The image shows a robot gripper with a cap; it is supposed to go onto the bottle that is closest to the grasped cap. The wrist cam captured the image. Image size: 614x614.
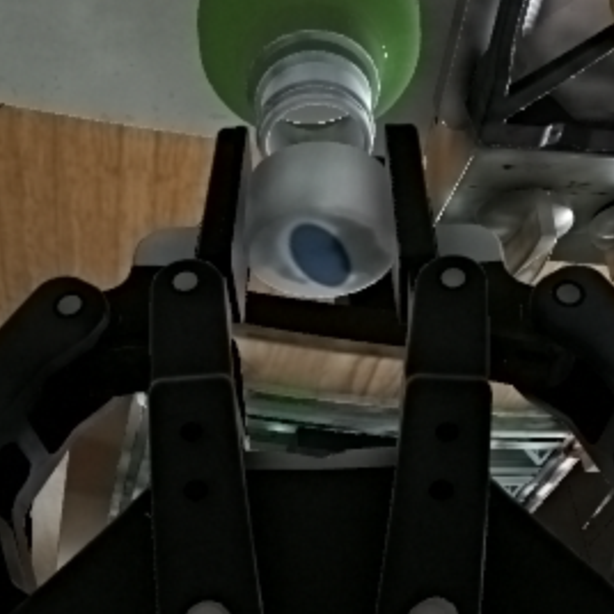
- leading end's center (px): x=319, y=193
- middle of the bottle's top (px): x=316, y=146
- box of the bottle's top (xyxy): [258, 98, 373, 190]
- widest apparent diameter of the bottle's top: 114 px
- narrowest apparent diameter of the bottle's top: 92 px
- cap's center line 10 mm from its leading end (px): x=320, y=229
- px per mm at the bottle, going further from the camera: 3.6
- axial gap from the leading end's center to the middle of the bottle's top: 18 mm
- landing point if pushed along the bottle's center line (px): x=317, y=143
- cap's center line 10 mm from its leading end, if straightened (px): x=321, y=224

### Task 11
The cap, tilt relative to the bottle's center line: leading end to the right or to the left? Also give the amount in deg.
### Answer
1 degree right

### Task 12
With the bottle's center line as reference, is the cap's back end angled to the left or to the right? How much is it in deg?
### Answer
1 degree left

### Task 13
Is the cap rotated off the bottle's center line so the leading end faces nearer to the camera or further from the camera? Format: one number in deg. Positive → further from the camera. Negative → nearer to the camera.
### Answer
-8

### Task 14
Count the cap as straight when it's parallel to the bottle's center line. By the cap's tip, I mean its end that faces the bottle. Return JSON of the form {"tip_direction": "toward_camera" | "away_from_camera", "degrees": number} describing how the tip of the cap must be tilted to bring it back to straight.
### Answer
{"tip_direction": "away_from_camera", "degrees": 8}

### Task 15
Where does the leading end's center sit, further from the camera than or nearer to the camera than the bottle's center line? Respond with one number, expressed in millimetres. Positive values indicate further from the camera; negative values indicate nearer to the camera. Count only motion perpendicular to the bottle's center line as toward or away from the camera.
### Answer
-1
